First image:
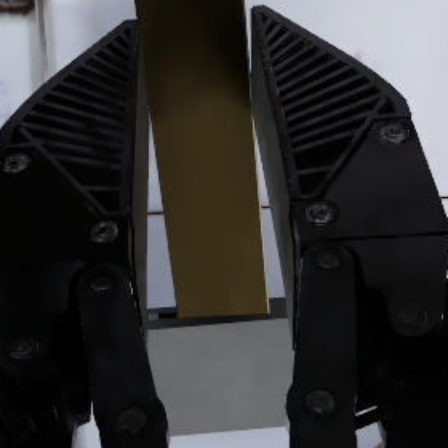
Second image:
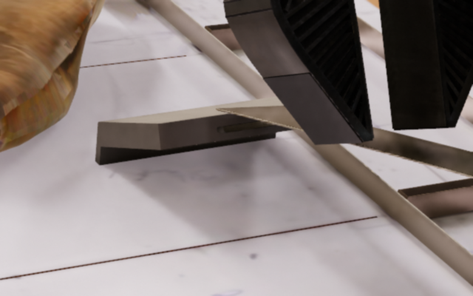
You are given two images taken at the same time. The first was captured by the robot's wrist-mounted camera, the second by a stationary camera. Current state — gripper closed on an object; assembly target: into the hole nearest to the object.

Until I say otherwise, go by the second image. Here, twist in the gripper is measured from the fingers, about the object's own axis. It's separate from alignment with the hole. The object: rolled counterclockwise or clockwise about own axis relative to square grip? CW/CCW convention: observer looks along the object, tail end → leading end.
Clockwise

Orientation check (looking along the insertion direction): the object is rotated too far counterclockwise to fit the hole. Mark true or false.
False

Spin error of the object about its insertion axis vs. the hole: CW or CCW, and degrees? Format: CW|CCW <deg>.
CW 5

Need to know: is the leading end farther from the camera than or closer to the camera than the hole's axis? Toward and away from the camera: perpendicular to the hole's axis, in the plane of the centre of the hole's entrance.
Closer

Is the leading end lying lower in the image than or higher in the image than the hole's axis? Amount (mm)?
Higher, 5 mm

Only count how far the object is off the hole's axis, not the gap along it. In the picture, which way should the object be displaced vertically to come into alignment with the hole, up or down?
Down

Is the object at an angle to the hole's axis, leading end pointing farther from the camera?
No

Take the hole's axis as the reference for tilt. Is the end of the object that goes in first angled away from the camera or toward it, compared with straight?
toward

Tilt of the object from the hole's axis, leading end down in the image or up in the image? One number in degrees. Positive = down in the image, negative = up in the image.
-7

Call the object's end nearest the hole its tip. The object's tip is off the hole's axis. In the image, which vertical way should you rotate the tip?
Down

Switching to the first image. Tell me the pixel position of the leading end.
(223, 314)

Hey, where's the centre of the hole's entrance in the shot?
(204, 312)

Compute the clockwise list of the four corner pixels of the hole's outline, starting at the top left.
(157, 314), (250, 305), (250, 311), (157, 319)

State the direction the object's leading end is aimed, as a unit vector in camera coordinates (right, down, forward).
[0.09, 0.88, 0.46]

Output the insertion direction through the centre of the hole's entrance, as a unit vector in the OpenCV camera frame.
[0.05, 0.82, 0.57]

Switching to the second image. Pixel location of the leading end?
(249, 108)

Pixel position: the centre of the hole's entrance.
(258, 124)

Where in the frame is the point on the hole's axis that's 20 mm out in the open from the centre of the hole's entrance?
(291, 125)

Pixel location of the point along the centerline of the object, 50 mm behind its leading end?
(341, 132)

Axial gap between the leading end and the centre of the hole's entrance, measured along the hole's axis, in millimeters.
4 mm

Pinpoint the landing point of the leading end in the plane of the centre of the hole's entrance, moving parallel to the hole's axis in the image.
(242, 108)

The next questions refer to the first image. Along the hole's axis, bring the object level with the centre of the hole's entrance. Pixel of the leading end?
(224, 326)

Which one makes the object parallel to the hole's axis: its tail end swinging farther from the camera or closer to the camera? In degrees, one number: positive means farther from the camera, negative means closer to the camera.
-8
